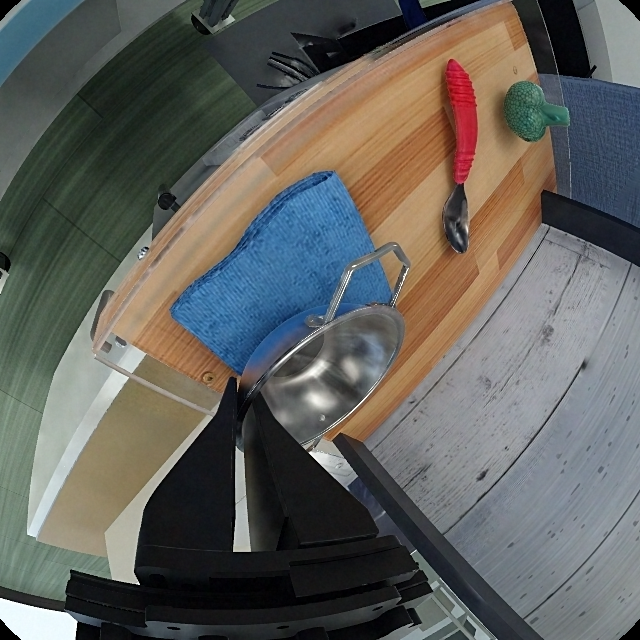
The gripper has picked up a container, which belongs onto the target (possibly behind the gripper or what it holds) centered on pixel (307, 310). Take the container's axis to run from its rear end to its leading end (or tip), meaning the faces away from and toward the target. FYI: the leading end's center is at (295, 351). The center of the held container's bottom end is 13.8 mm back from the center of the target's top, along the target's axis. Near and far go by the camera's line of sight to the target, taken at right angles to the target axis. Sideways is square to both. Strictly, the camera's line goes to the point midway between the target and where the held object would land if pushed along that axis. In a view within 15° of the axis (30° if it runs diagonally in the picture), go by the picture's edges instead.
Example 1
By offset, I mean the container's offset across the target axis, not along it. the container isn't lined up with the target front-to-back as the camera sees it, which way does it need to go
forward, toward the camera
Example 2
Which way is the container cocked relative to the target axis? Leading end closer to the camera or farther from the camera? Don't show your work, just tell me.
closer
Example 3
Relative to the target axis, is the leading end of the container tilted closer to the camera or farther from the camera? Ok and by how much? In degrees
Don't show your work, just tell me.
closer, 14 degrees
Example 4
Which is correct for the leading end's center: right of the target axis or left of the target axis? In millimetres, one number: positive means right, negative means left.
-19
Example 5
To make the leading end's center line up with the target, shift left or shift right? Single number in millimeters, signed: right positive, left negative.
+19
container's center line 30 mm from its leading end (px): (330, 394)
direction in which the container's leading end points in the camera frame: [-0.57, -0.60, 0.56]
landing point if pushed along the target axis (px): (284, 338)
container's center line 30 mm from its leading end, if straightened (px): (325, 388)
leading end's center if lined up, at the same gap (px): (320, 322)
